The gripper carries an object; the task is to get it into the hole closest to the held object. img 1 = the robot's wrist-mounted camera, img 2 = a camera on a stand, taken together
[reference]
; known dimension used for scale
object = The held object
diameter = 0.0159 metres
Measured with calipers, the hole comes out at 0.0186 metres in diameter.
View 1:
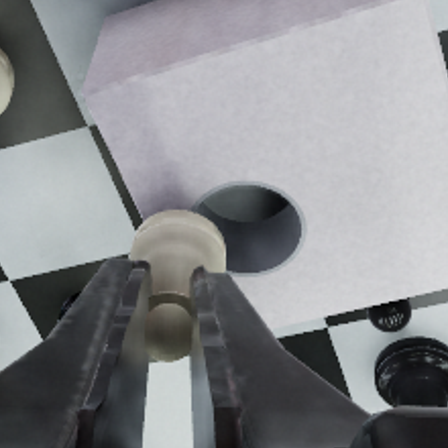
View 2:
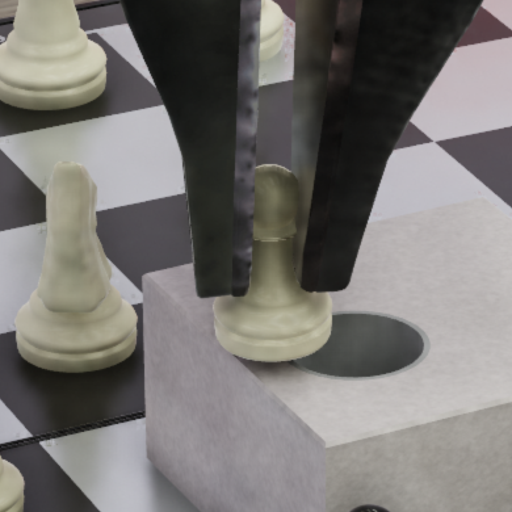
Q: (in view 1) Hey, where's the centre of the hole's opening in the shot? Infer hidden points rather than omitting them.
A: (246, 230)

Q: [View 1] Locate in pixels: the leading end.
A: (179, 245)

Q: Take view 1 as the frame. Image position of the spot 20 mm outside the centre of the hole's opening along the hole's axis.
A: (245, 310)

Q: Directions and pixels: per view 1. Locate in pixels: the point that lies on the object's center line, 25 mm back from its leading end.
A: (165, 353)

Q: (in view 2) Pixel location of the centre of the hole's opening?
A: (354, 345)

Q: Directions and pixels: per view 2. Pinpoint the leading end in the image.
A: (273, 335)

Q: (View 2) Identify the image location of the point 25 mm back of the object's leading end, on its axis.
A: (269, 167)

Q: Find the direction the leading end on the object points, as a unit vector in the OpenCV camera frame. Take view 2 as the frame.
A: [0.00, 0.88, 0.47]

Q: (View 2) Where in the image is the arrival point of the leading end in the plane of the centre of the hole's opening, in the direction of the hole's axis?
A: (273, 354)

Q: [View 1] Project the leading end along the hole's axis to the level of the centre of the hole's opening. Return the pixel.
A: (180, 234)

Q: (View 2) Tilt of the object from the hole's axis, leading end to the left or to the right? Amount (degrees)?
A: Right, 1°

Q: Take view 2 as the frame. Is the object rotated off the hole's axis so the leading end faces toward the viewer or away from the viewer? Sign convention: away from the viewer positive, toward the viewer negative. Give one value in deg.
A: +1

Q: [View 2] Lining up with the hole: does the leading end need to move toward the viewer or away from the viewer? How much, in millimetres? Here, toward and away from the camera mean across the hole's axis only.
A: Away, 2.5 mm

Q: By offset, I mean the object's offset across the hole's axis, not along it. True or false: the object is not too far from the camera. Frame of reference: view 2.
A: True

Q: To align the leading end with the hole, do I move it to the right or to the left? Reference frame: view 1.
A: Right

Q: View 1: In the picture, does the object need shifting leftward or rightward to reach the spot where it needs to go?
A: It needs shifting rightward.

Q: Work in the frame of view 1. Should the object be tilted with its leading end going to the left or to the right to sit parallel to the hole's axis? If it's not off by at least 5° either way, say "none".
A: none

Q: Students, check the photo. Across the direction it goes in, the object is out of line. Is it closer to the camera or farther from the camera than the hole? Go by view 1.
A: Farther

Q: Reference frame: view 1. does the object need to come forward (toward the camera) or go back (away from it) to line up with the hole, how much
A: forward, 1.7 mm

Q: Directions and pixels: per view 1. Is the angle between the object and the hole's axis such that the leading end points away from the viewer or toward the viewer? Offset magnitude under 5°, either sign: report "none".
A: none
